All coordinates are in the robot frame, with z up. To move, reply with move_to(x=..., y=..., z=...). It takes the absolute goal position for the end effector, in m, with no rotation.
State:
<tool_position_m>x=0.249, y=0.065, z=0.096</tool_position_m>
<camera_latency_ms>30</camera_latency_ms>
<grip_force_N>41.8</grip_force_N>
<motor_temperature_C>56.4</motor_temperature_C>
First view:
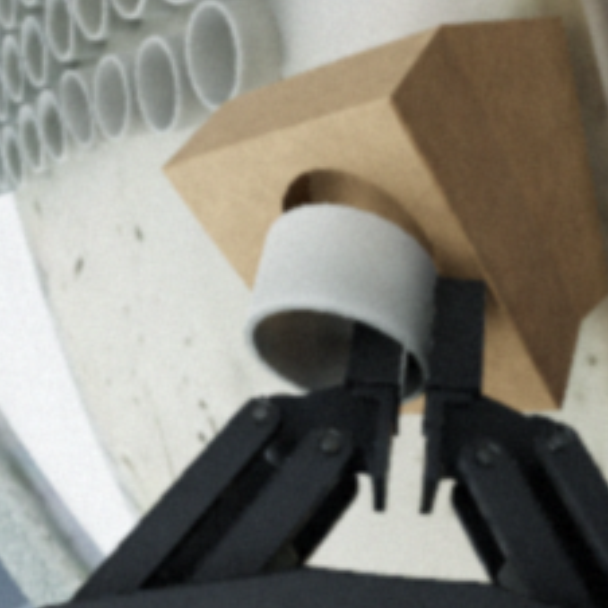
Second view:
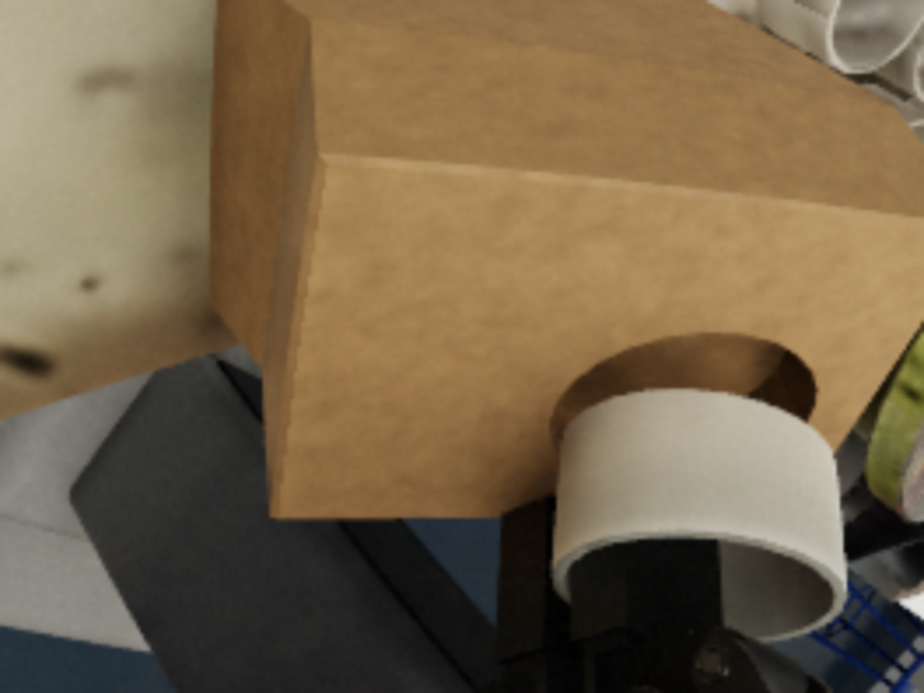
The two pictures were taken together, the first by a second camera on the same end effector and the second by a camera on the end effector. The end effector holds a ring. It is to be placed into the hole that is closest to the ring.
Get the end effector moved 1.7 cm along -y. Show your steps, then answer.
Now at x=0.249, y=0.065, z=0.096
Move by x=0.000, y=-0.017, z=0.000
x: 0.249 + 0.000 = 0.249
y: 0.065 - 0.017 = 0.048
z: 0.096 + 0.000 = 0.096
Answer: move_to(x=0.249, y=0.048, z=0.096)
